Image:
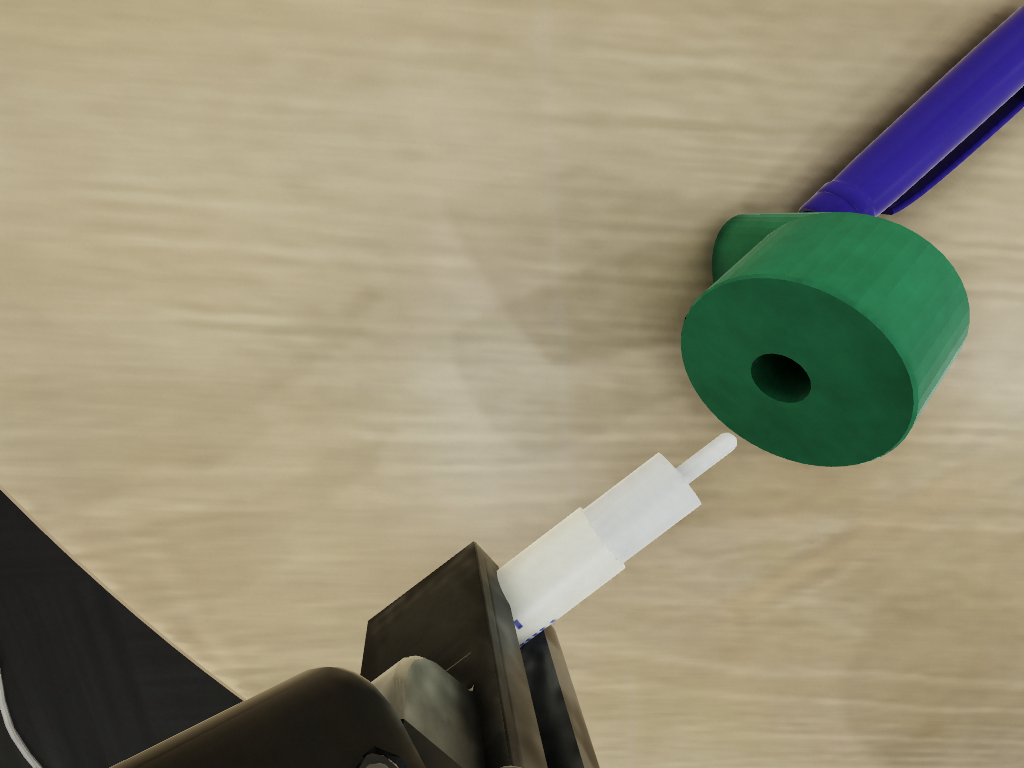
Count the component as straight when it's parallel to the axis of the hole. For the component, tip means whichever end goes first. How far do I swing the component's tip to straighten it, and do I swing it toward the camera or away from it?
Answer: 25°, away from the camera

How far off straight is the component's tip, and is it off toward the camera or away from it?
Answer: 25°, toward the camera

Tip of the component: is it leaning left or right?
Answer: Right.

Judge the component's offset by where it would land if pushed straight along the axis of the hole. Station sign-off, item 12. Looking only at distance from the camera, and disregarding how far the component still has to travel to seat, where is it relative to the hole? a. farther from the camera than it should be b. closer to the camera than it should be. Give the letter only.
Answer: b
